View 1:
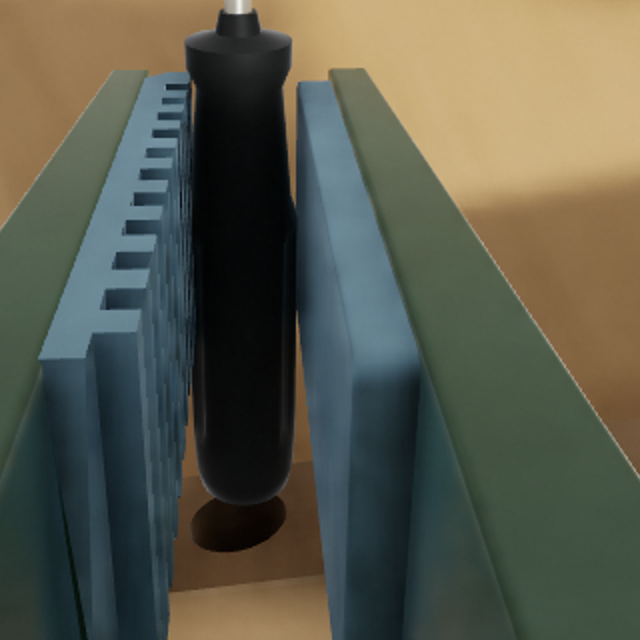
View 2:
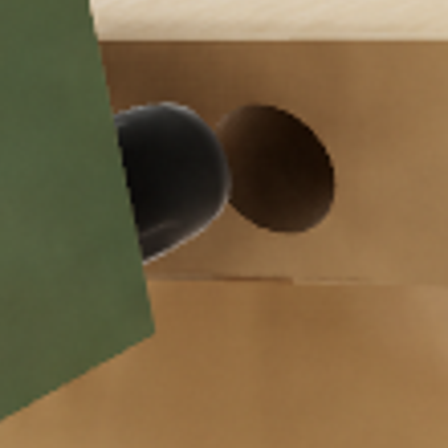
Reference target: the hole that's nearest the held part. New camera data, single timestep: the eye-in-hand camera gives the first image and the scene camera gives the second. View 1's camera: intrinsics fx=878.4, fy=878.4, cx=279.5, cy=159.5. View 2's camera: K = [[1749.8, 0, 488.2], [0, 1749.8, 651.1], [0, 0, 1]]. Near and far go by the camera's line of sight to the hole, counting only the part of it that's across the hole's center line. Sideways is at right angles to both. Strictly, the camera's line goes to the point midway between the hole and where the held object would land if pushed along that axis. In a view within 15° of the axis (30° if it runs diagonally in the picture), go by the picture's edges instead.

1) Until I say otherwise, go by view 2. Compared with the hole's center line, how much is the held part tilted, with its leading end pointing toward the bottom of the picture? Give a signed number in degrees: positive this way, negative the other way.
13
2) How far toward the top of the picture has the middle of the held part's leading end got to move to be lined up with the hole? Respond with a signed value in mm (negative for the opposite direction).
-4.8
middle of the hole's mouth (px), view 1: (237, 519)
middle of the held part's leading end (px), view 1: (245, 480)
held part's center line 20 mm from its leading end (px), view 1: (242, 317)
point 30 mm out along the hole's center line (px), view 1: (186, 269)
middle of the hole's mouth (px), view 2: (272, 170)
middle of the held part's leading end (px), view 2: (190, 161)
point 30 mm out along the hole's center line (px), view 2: (82, 366)
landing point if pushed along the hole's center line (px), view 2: (233, 120)
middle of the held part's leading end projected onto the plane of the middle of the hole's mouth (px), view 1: (257, 540)
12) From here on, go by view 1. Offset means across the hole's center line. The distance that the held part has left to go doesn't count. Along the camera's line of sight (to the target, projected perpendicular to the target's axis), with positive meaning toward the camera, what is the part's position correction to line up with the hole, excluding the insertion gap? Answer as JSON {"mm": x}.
{"mm": -4.5}
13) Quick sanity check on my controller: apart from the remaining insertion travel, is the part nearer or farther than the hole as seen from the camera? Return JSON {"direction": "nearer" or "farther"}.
{"direction": "nearer"}
